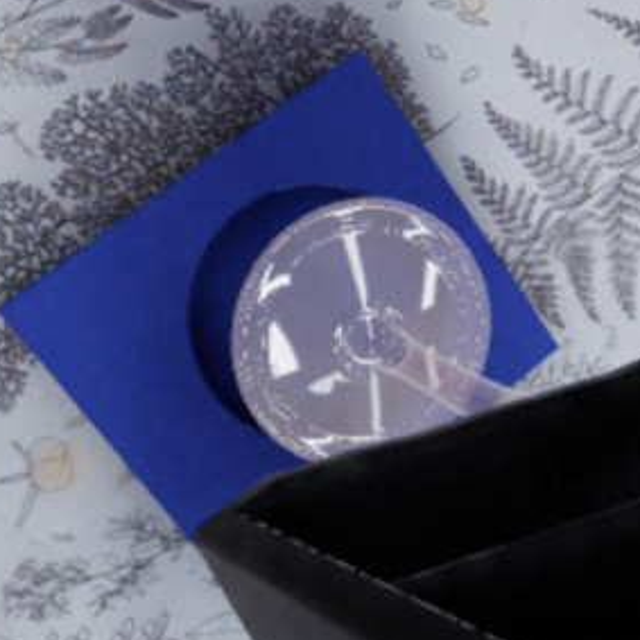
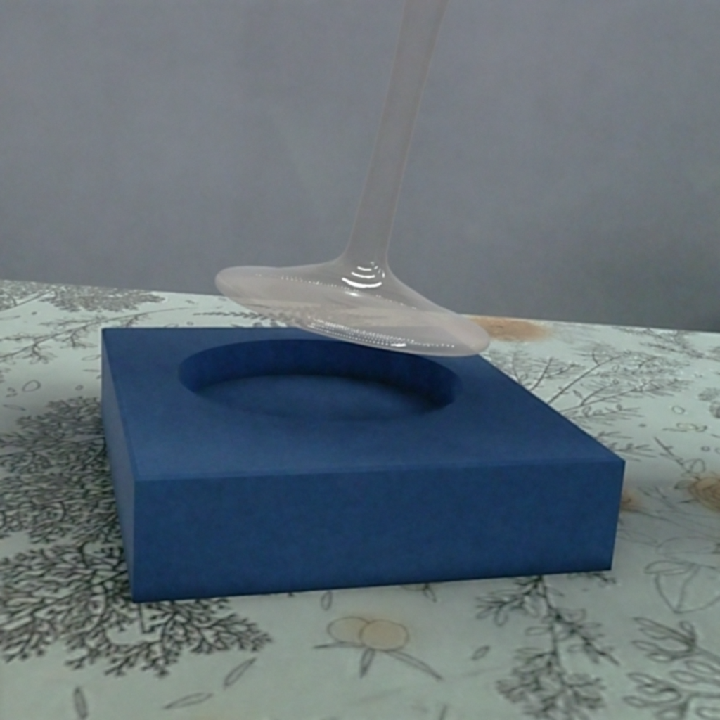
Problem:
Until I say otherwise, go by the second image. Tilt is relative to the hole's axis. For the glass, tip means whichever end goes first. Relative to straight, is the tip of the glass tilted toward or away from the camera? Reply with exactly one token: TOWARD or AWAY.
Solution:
TOWARD

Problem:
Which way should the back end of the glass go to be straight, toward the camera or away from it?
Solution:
Toward the camera, by 2°.

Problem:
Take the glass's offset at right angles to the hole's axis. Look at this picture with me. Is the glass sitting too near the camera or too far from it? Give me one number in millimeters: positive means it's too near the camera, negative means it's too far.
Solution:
-5.6 mm

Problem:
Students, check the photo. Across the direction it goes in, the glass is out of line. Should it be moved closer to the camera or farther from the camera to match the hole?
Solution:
Closer

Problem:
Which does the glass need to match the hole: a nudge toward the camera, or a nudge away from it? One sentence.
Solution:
It needs a nudge toward the camera.

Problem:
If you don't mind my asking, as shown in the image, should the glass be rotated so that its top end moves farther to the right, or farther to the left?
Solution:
Its top end should move 10° farther to the left.

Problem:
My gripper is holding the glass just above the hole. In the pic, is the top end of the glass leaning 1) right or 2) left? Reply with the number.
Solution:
1

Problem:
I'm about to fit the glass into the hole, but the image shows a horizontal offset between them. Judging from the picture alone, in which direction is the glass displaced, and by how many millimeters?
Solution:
Right, 6.8 mm.
